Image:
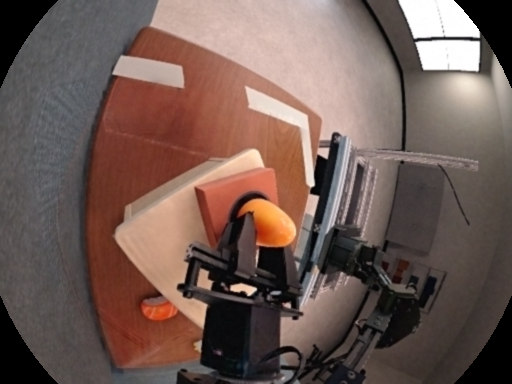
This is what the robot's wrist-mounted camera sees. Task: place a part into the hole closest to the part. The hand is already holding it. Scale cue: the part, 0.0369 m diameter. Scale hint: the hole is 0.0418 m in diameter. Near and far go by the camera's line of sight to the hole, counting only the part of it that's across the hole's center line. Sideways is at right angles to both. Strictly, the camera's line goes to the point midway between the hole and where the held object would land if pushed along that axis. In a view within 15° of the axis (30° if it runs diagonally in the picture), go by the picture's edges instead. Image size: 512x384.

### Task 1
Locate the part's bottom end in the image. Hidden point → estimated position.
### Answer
(256, 220)

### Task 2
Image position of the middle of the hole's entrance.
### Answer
(252, 218)

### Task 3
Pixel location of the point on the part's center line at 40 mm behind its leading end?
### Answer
(285, 233)

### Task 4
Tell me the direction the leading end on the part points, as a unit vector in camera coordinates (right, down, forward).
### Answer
[-0.49, -0.09, 0.87]

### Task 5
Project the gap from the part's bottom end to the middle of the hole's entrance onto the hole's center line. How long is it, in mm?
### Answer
2.2 mm

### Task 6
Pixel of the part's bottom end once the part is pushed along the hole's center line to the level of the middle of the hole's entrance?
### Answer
(254, 219)

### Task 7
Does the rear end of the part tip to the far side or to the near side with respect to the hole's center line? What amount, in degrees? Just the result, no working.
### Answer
near side, 9 deg

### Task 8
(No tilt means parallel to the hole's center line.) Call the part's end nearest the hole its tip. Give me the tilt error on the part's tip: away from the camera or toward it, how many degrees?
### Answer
Away from the camera, 9°

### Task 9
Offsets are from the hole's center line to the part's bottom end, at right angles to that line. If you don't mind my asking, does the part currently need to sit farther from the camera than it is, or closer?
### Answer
closer

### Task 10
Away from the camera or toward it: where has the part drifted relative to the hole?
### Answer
Away from it
